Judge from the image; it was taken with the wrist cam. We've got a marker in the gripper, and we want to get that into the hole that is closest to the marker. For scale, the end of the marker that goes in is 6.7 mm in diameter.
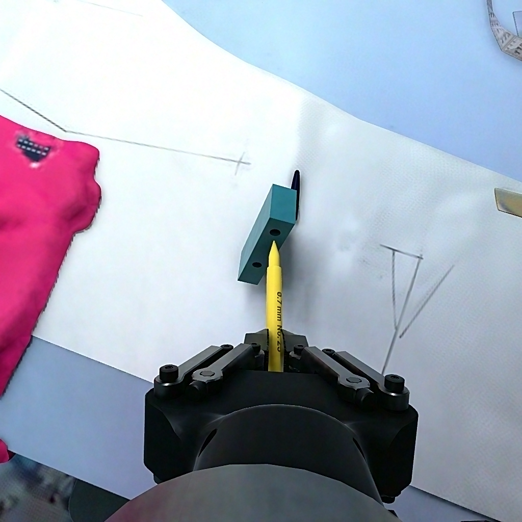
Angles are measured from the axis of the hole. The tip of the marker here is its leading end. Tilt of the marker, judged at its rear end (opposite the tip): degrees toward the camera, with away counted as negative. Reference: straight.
-10°
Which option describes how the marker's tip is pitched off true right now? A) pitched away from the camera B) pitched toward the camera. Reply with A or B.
B
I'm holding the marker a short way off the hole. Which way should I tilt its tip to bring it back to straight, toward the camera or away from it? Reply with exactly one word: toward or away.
away
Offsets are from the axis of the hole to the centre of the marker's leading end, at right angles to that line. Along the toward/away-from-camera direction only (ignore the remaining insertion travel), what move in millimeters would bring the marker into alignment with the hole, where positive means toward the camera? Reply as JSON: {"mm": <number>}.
{"mm": 6.2}
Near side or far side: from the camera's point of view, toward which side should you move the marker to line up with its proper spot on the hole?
Near side
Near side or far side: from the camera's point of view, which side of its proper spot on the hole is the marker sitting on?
Far side
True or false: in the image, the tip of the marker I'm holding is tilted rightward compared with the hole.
False
